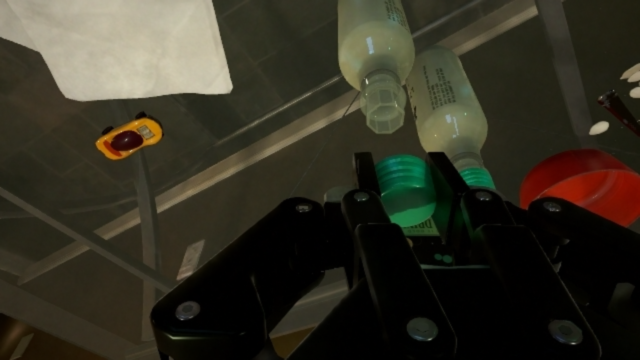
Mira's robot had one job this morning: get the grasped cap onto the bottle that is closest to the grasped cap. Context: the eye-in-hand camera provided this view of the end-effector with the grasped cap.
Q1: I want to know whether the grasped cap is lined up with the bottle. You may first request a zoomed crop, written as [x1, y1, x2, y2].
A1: [300, 30, 500, 230]
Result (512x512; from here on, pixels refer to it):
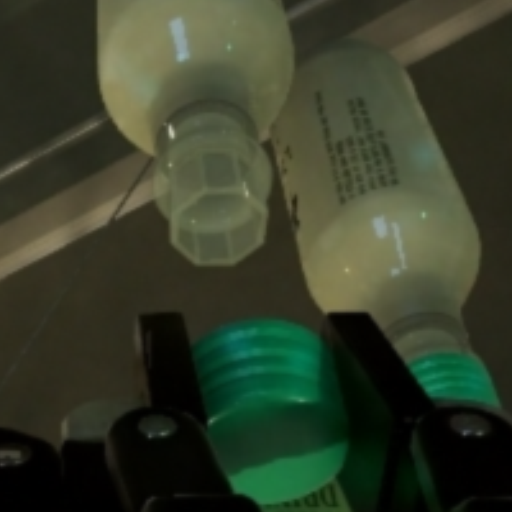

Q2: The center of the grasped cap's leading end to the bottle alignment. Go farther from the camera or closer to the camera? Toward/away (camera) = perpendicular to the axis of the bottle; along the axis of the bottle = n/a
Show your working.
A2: Leading end at (253, 375), bottle at (218, 227)
Gap along the axis ≈ 50.8 mm
Pushed straight on, it lands at (224, 198)
Its miss has a component of 27.2 px closer to the camera
Scale that way ≈ 4.15 px/mm
Offset = 27.2 / 4.15 = 6.6 mm
Answer: farther

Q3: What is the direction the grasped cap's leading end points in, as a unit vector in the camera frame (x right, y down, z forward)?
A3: [0.02, -0.71, 0.71]

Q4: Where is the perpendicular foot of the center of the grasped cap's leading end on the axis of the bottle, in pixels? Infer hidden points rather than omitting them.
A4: (245, 405)

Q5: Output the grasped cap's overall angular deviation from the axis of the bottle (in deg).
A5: 1°
